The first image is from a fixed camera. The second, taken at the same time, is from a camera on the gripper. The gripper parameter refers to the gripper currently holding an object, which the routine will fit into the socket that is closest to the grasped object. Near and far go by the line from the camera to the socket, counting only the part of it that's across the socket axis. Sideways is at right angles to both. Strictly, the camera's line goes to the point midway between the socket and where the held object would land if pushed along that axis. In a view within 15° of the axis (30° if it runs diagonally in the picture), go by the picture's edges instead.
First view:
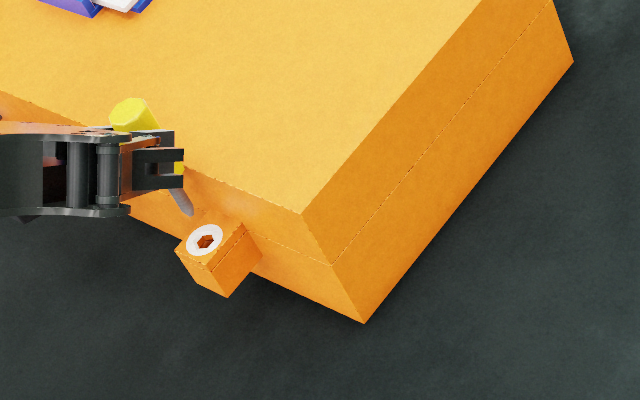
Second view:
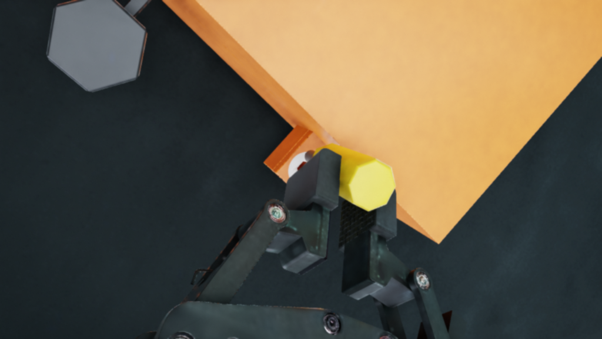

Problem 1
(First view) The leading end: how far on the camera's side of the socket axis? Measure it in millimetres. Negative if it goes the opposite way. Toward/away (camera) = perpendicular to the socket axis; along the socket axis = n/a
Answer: -7.8

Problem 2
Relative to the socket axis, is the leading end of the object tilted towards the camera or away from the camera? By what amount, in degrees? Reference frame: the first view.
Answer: towards, 1.4°

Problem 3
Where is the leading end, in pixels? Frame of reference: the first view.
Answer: [191, 214]

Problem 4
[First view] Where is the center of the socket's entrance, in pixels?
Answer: [204, 240]

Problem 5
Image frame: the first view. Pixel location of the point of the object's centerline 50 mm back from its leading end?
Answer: [133, 122]

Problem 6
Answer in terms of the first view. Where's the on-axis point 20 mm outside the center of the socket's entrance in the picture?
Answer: [181, 206]

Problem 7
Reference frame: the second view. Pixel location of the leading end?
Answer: [307, 154]

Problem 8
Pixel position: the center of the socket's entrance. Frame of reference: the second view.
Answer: [306, 170]

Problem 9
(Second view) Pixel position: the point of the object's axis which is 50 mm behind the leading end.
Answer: [364, 181]

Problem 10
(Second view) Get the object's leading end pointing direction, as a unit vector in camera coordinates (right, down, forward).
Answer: [-0.31, -0.18, 0.93]

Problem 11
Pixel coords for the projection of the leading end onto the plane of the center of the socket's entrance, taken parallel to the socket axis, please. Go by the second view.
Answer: [301, 151]

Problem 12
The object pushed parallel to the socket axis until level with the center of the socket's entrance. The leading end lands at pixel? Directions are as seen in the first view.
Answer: [199, 226]

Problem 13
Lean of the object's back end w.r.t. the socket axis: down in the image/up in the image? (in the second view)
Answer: up

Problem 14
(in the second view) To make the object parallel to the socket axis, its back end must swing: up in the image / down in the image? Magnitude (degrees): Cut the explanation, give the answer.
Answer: down, 1.7°
